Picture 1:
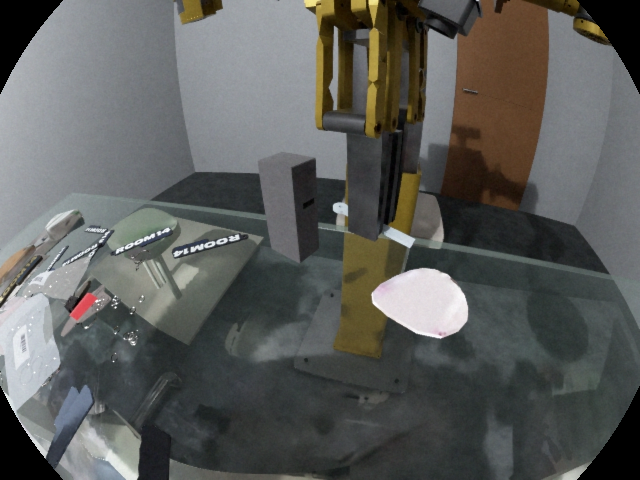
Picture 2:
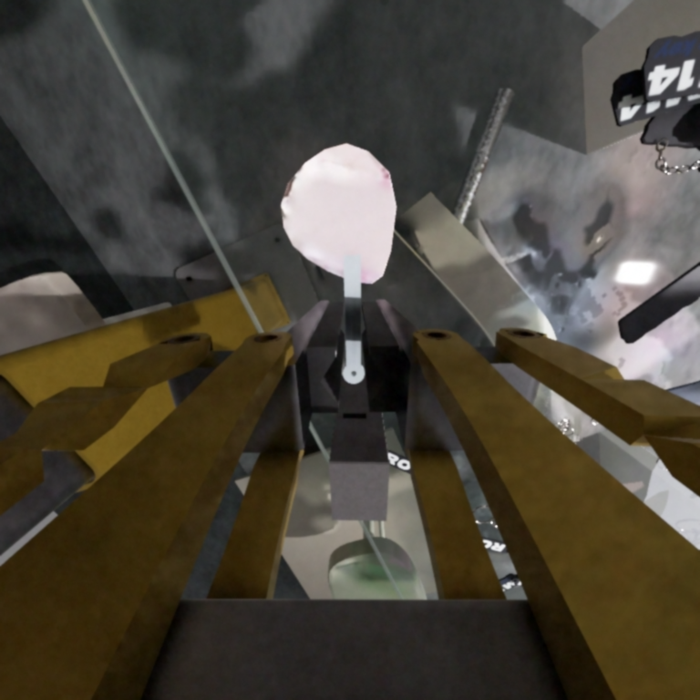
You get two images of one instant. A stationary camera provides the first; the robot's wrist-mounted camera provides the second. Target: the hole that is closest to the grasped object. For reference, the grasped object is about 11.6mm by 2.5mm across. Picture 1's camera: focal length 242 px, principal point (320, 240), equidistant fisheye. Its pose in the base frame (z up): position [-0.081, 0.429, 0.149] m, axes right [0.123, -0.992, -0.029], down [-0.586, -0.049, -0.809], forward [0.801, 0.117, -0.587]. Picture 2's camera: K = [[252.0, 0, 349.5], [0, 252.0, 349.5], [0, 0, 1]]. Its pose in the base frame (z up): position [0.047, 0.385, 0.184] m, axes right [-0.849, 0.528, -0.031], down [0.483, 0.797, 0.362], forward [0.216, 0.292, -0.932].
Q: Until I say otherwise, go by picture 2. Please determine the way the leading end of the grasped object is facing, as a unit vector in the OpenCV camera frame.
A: [0.02, 0.97, 0.24]
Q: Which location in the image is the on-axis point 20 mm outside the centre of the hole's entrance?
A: (354, 387)
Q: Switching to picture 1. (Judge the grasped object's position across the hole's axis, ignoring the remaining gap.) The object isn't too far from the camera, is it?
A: No, it isn't.
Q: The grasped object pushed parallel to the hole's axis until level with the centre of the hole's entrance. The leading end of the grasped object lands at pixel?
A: (308, 196)
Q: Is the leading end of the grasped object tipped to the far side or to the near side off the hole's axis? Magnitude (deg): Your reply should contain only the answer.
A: 4.5 degrees to the near side
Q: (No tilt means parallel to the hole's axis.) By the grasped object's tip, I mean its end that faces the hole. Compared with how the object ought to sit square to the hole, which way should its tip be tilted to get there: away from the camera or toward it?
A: Away from the camera
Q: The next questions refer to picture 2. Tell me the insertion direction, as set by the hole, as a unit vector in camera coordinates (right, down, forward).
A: [0.01, 0.93, 0.36]
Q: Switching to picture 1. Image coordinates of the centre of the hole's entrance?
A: (308, 203)
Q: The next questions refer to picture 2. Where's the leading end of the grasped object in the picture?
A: (353, 382)
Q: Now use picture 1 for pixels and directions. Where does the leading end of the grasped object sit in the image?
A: (334, 205)
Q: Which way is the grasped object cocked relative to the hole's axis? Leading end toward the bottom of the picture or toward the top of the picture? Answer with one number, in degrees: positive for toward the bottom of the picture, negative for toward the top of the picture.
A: -6.1
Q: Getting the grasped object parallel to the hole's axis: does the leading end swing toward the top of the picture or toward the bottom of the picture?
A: Down
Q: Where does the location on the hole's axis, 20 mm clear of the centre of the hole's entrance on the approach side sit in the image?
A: (327, 210)
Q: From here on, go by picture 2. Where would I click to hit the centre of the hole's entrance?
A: (354, 415)
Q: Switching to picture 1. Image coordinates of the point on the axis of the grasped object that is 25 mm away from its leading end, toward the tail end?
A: (362, 218)
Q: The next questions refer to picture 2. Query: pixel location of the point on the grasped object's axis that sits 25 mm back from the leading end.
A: (353, 338)
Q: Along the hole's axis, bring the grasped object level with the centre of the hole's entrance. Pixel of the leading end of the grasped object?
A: (354, 422)
